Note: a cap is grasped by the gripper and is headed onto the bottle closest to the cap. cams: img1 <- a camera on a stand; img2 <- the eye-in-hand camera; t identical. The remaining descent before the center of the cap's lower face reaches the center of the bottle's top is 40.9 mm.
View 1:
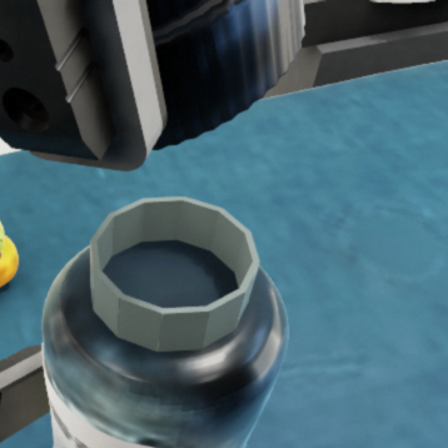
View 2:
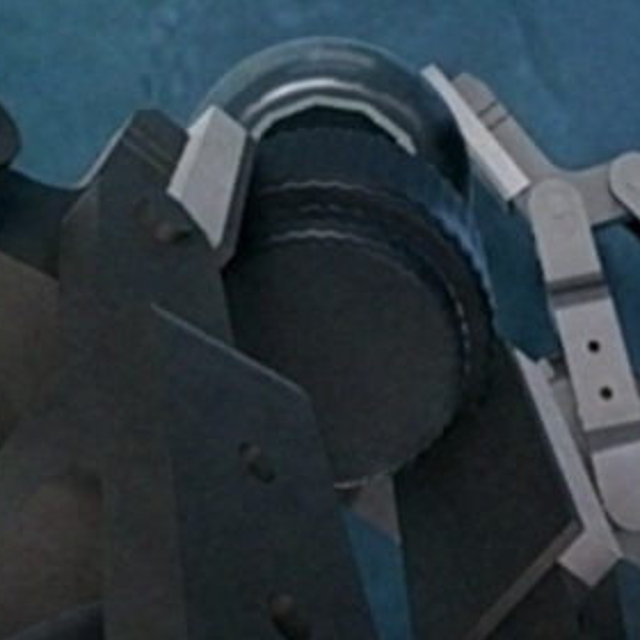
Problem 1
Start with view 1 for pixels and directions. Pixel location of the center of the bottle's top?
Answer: [173, 250]

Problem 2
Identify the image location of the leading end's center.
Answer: [169, 66]

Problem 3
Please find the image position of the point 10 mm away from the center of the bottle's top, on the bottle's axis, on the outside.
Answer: [179, 212]

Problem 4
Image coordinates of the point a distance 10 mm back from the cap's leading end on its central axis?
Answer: [152, 6]

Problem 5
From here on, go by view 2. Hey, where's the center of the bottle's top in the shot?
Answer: [325, 199]

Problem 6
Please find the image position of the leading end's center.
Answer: [328, 272]

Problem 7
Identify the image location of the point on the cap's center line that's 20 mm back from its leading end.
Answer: [316, 364]

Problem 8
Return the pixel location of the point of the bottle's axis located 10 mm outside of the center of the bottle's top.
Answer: [326, 205]

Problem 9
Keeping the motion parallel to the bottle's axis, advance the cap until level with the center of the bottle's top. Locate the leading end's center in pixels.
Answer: [325, 230]

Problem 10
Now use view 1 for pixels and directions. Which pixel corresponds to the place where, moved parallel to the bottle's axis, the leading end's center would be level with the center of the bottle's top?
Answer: [149, 254]

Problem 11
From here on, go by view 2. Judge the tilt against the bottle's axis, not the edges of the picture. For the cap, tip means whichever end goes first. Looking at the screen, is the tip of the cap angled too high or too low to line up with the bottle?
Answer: Too high

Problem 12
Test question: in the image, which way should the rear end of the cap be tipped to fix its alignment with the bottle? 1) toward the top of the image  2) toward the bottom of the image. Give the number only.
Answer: 1

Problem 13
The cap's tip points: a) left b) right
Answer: b

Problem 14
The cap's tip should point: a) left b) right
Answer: a

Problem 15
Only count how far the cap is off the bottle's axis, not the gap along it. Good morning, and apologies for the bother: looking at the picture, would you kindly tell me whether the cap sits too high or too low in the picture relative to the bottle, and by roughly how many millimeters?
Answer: Too low, by 5.4 mm

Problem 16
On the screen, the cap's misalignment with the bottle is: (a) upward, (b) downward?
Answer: (b) downward

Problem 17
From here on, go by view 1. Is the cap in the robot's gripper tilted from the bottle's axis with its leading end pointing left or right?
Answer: Right

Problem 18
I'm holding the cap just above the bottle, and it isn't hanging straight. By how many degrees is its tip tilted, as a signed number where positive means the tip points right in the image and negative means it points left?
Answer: 20°
